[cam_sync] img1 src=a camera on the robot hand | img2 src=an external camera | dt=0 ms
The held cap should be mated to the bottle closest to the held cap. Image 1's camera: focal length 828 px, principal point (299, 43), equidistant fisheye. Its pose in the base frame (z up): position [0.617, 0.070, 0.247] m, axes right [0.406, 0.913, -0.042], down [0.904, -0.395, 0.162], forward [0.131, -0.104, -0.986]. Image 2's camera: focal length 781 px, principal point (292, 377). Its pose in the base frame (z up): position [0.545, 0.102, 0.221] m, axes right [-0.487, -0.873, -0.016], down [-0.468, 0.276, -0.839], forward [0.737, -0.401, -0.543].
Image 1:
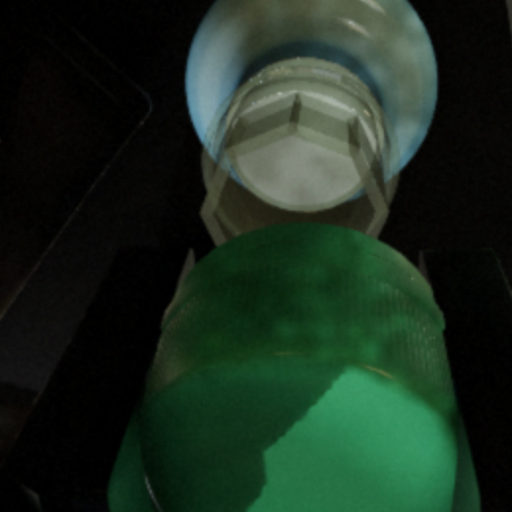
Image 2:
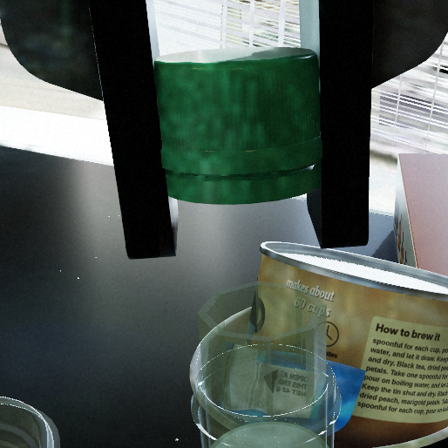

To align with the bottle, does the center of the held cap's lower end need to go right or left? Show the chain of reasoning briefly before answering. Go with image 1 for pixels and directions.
Leading end at (305, 341), bottle at (293, 213)
Gap along the axis ≈ 19.1 mm
Pushed straight on, it lands at (311, 257)
Its miss has a component of 21.5 px right
Scale that way ≈ 9.03 px/mm
Offset = 21.5 / 9.03 = 2.4 mm
So: left

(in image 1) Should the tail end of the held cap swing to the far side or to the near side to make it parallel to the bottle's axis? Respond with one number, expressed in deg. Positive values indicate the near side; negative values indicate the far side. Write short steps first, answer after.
If it were straight, the held cap would be seen about 30° from end-on
It's seen about 36° from end-on
Its tail end leans 36 - 30 = 6° to the far side, so its leading end points to the near side
So: 6

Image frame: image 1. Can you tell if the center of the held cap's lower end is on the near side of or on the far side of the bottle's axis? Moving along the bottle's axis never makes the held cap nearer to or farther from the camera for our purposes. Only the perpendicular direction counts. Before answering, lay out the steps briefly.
Image 1: leading end at (305, 341), bottle at (293, 213)
Image 2: leading end at (243, 183), bottle at (262, 309)
Let g be the gap along the axis, d the offset away from image 1's camera, and s the offset to the right in image 1
s ≈ 2.4 mm
In image 1 it looks 11.6 mm out along the axis: 0.36 g + 0.93 d - 0.03 s = 11.6
In image 2 it looks 19.3 mm out along the axis: 0.88 g + 0.47 d + 0.03 s = 19.3
Solving: g = 19.1 mm, d = 5.2 mm
So: far side

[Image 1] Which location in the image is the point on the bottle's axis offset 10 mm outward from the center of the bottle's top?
(289, 249)

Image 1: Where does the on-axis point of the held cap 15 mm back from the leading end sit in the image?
(300, 453)

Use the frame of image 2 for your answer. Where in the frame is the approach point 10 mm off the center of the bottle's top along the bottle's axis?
(259, 251)

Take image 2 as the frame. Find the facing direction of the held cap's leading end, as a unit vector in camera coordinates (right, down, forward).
[0.04, 0.89, 0.46]

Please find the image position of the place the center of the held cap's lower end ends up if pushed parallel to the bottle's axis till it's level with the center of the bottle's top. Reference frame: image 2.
(249, 295)

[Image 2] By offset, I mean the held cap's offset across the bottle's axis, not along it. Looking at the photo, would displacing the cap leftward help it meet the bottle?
No
